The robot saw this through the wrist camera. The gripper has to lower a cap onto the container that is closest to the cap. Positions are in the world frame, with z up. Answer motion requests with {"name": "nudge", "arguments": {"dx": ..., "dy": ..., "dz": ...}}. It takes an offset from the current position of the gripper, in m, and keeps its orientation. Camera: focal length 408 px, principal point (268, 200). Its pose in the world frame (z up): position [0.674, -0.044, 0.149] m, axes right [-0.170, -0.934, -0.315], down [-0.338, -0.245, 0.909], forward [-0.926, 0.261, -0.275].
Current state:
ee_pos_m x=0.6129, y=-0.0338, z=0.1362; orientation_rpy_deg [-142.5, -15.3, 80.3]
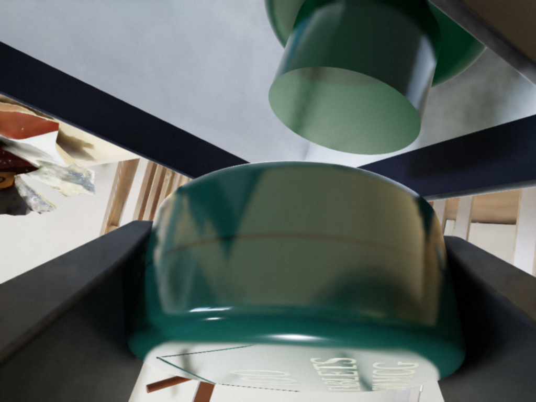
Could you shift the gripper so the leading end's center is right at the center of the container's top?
{"name": "nudge", "arguments": {"dx": -0.0160, "dy": 0.0014, "dz": -0.0305}}
